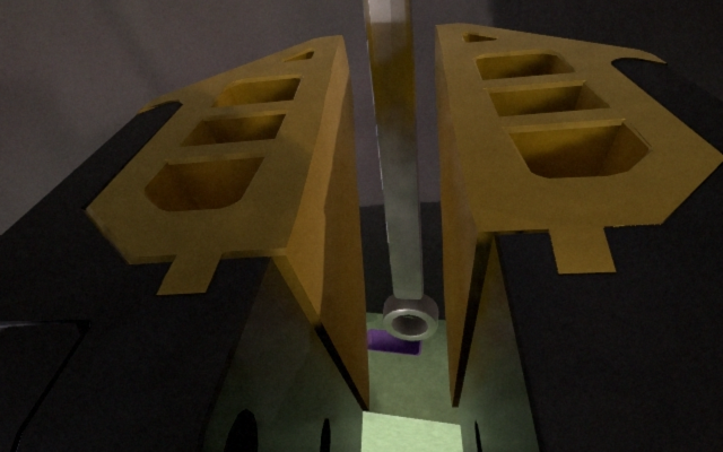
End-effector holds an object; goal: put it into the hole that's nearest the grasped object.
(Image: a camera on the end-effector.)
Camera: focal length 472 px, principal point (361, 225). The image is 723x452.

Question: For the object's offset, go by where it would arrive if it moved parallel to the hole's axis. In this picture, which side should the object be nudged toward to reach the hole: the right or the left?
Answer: It should be nudged toward the left.

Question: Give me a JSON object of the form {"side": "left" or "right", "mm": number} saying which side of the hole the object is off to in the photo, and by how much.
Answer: {"side": "right", "mm": 5.7}

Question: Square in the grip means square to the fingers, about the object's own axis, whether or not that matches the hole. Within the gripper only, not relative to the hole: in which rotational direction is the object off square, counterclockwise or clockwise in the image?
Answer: Clockwise

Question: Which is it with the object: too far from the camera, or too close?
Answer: Too close to the camera, 3.4 mm.

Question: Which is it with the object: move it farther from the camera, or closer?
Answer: Move it farther from the camera, 3.4 mm.

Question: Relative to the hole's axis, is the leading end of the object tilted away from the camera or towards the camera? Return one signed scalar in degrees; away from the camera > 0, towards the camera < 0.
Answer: 1

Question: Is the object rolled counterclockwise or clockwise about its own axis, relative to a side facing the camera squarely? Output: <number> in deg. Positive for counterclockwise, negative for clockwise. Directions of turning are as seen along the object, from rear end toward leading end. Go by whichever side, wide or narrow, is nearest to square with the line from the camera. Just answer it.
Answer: -7

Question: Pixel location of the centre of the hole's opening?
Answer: (393, 342)

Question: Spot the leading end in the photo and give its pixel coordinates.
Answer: (411, 332)

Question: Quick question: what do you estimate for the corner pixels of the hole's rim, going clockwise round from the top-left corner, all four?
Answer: (369, 329), (420, 334), (418, 355), (365, 349)

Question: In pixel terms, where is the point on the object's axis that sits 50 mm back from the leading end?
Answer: (402, 210)

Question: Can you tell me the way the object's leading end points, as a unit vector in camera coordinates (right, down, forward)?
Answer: [0.11, 0.72, 0.68]

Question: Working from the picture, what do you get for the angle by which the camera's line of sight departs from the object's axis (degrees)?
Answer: 34°

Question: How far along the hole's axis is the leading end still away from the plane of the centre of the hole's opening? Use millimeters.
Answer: 10.2 mm

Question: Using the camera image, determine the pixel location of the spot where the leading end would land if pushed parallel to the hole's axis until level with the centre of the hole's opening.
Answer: (411, 350)

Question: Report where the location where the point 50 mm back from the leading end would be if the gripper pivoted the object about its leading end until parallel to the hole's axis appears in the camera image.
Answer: (410, 206)

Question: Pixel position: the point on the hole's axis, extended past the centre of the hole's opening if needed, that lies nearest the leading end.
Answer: (392, 323)
